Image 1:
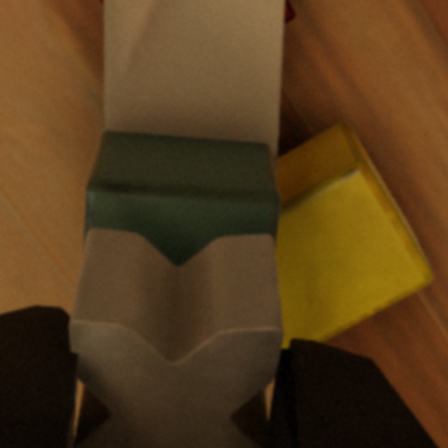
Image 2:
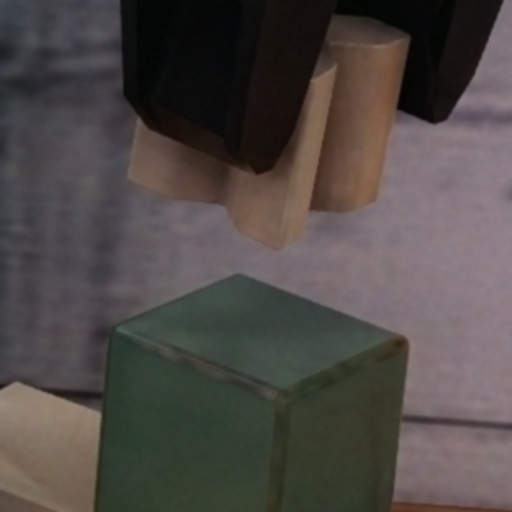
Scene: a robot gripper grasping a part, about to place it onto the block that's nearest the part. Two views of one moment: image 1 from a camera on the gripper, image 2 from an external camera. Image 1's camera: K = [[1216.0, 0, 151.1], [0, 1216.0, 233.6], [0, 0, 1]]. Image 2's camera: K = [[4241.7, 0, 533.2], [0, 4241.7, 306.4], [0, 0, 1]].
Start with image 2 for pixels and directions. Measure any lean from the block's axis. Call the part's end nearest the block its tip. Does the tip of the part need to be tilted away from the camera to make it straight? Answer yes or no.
no

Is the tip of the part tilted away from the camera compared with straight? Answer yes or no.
yes

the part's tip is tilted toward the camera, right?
no

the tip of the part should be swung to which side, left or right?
right

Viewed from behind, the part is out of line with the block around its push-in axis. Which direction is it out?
Counterclockwise

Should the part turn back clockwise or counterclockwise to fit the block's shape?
clockwise

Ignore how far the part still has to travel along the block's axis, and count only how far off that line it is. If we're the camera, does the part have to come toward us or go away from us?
toward us

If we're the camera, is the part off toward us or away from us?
away from us

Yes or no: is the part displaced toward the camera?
No

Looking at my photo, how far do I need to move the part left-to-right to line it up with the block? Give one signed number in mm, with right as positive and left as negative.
+2.8 mm

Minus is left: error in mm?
-2.8 mm
